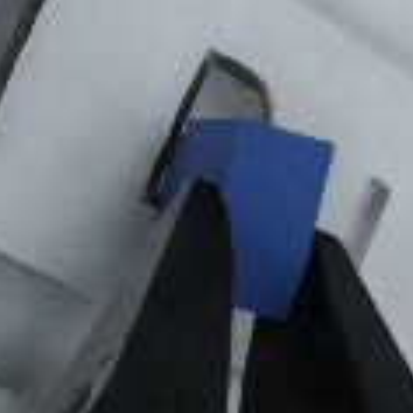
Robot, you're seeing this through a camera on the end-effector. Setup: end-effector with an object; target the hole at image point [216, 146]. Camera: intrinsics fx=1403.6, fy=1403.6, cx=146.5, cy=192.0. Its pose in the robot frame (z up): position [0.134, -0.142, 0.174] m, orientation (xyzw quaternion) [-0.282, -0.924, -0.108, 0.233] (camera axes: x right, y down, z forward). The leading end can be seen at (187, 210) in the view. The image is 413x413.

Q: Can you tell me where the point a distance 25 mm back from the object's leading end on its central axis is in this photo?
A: (263, 220)
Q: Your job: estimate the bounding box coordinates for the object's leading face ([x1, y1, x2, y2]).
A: [146, 141, 224, 273]
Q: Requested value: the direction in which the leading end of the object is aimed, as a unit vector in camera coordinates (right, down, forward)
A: [-0.32, -0.03, 0.95]
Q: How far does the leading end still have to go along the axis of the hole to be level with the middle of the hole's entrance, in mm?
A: 3.6 mm
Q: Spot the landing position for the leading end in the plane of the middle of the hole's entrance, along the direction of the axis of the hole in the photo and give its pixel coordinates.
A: (173, 207)
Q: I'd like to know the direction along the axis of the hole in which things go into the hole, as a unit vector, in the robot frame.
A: [0.00, 0.00, -1.00]
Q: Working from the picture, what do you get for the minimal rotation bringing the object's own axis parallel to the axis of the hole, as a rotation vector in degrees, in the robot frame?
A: [-8, -8, 0]
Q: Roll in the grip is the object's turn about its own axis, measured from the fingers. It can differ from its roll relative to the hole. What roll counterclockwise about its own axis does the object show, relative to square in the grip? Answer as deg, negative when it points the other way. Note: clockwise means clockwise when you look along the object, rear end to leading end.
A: 9
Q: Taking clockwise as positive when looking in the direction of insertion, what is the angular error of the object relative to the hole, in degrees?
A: -12°
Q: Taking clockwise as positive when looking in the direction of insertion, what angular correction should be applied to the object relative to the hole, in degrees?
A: 12°
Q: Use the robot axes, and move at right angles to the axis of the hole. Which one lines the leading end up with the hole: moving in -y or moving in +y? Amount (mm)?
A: -y, 3.1 mm
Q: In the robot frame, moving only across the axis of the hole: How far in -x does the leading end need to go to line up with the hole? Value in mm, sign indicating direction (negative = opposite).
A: 9.9
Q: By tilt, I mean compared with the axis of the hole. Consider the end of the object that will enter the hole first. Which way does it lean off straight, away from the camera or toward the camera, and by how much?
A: Away from the camera, 11°
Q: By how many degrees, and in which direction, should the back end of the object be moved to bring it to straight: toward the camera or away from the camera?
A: 11°, away from the camera
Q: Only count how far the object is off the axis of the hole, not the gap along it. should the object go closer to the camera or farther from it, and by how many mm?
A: farther from the camera, 5.6 mm
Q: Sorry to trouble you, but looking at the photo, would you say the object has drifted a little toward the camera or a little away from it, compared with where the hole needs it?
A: toward
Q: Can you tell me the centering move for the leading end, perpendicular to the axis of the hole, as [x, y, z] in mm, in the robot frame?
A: [-9.9, -3.1, 0.0]
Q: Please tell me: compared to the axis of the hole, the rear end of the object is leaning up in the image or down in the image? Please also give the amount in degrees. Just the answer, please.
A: Up, 1°
